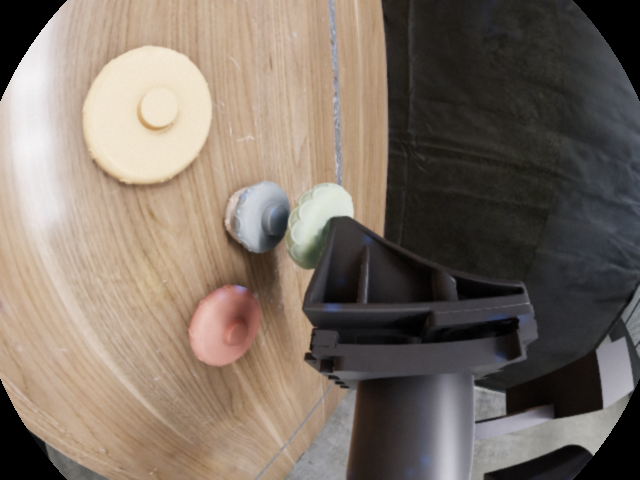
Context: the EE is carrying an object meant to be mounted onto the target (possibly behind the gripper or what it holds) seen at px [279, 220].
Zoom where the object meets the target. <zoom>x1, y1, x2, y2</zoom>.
<zoom>240, 150, 370, 280</zoom>
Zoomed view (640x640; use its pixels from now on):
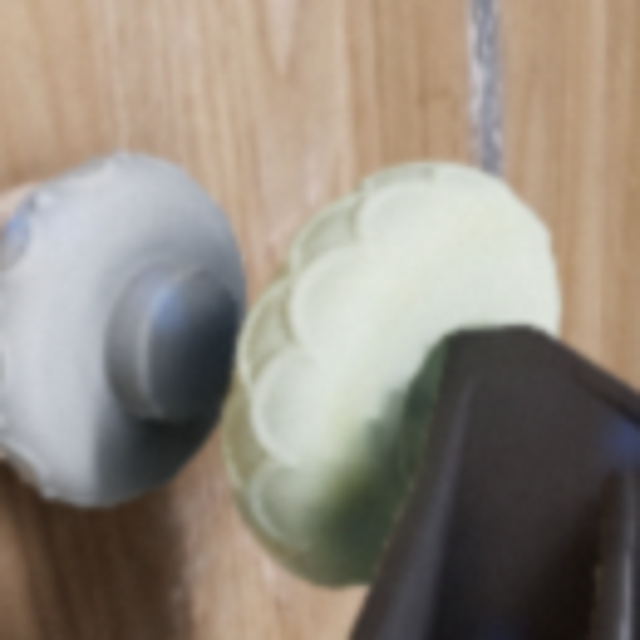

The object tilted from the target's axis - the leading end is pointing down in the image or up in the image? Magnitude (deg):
10.1° up

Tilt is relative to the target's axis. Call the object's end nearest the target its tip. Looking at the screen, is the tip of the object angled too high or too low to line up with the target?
Too high

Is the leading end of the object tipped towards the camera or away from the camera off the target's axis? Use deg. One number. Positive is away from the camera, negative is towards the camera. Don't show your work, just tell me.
4.8

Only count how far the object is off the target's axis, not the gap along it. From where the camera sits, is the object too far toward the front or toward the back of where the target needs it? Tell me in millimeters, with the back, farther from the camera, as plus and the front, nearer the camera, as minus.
+5 mm

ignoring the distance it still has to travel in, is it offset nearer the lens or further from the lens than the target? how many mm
further from the lens, 5 mm
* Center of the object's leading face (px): [365, 363]
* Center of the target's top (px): [195, 347]
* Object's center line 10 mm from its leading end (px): [414, 385]
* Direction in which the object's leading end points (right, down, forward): [-0.76, -0.37, 0.54]
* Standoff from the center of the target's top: 30 mm
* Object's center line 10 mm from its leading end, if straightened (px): [420, 374]
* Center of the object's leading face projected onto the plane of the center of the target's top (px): [218, 334]
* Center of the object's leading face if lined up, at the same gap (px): [343, 378]
